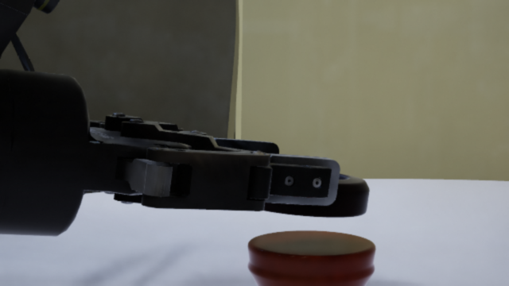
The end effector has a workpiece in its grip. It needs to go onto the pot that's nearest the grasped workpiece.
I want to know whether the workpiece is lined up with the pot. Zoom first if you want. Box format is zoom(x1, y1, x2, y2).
zoom(170, 26, 430, 286)
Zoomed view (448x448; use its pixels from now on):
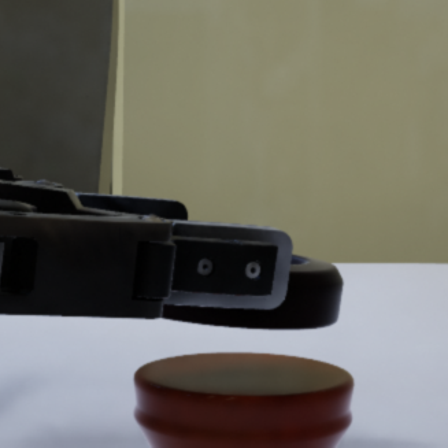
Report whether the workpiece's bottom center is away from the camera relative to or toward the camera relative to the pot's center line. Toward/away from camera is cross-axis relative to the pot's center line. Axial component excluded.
toward
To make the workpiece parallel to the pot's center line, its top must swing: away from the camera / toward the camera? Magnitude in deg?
2.8° toward
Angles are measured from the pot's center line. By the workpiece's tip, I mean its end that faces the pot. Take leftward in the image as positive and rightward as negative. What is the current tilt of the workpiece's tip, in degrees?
4.1°
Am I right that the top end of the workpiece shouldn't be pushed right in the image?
Yes
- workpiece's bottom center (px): (225, 312)
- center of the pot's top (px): (243, 372)
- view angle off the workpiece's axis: 82.5°
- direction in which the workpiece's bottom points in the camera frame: [-0.09, 0.99, 0.08]
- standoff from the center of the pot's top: 18.7 mm
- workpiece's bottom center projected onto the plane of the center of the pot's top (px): (224, 375)
